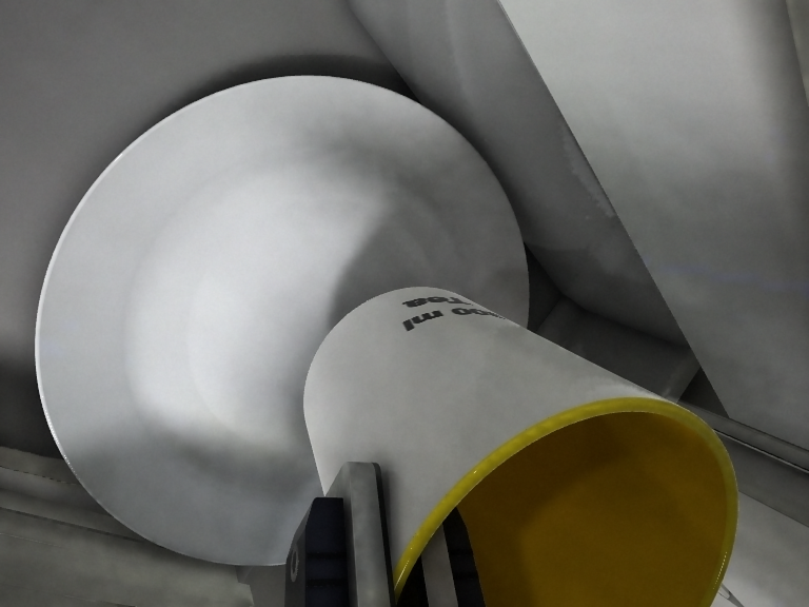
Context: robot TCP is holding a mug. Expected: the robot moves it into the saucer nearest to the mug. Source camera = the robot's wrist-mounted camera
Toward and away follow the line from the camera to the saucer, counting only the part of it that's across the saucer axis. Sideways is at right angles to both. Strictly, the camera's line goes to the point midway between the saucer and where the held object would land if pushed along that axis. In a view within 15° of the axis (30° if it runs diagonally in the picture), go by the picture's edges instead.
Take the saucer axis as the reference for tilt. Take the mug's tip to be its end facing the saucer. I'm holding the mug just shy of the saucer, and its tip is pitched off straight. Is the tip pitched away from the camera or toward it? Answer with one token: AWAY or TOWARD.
AWAY
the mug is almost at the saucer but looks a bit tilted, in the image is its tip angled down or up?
its tip is angled up.
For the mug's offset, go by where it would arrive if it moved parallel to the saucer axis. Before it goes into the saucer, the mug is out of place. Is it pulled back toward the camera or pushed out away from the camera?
Pushed out
